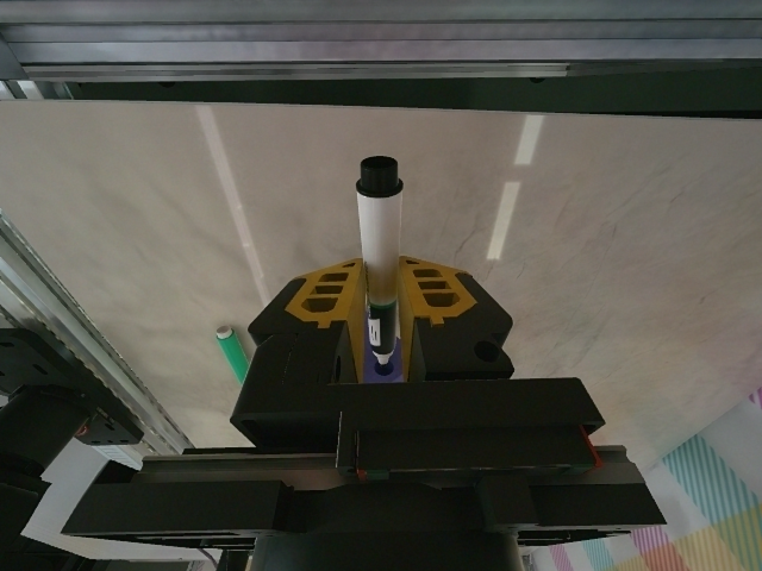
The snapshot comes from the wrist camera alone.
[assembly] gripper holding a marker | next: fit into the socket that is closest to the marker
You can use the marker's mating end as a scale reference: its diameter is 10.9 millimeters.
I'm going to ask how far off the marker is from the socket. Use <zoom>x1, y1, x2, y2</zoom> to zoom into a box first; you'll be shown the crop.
<zoom>320, 300, 440, 420</zoom>
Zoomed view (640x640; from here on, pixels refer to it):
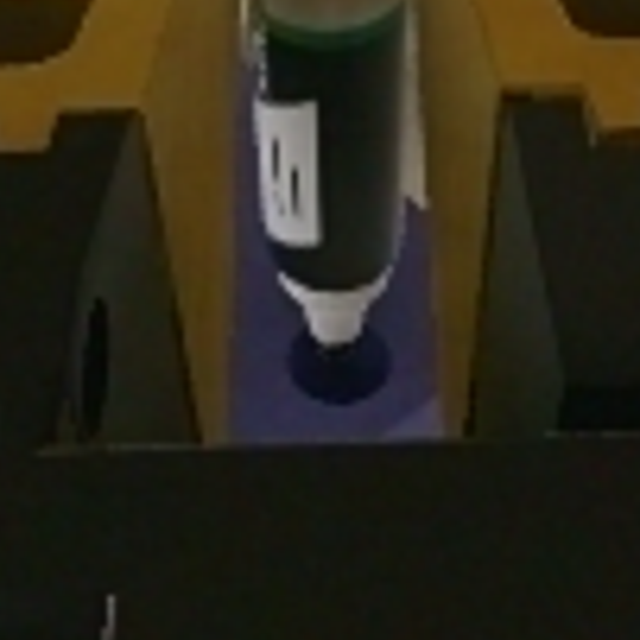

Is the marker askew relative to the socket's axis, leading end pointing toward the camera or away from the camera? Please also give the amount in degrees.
8° away

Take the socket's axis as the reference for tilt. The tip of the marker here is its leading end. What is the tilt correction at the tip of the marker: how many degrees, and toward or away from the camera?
8° toward the camera

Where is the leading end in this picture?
x=336, y=354

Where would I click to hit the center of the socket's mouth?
x=339, y=360

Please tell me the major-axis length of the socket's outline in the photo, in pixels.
105

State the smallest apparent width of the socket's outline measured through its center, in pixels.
86

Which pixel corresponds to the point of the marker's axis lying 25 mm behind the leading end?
x=334, y=241

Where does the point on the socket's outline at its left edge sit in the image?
x=286, y=359

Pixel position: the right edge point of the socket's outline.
x=391, y=360

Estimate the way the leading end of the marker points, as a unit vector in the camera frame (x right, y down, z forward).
[0.02, 0.72, 0.69]

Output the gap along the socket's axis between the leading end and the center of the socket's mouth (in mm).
1

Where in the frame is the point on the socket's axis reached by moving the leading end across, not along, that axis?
x=339, y=355

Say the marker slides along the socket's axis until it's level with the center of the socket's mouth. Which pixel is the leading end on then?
x=336, y=358

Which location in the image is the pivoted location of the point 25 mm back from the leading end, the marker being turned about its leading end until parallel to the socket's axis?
x=337, y=217

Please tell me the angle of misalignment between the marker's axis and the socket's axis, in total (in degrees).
8
